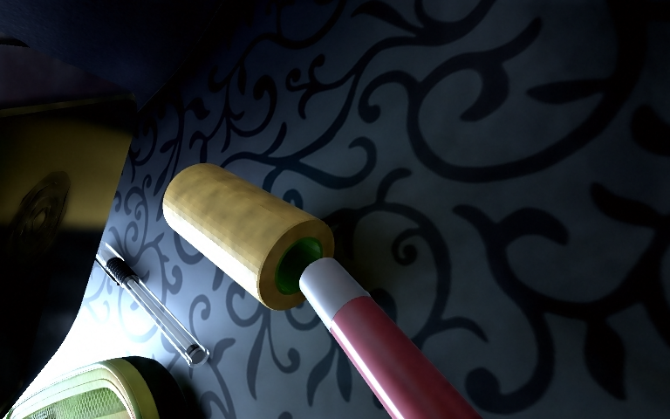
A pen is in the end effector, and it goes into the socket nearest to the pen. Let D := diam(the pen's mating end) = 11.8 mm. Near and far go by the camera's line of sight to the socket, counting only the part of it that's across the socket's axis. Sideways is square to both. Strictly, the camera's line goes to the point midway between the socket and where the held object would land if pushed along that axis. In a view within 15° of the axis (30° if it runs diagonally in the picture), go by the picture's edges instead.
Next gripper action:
Swing the pen's tail end 13° toward the top of the picture and 9° further from the camera, pivoting on its leading end. Move the pen 5.6 mm further from the camera. Then guide it straight in.
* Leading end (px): (318, 274)
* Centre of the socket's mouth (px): (300, 266)
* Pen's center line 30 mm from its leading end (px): (394, 367)
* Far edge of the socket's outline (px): (313, 275)
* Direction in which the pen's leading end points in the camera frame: [-0.51, -0.45, 0.73]
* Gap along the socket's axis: 10.4 mm
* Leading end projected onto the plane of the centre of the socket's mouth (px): (290, 256)
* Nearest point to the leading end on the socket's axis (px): (326, 283)
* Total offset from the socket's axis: 5.7 mm
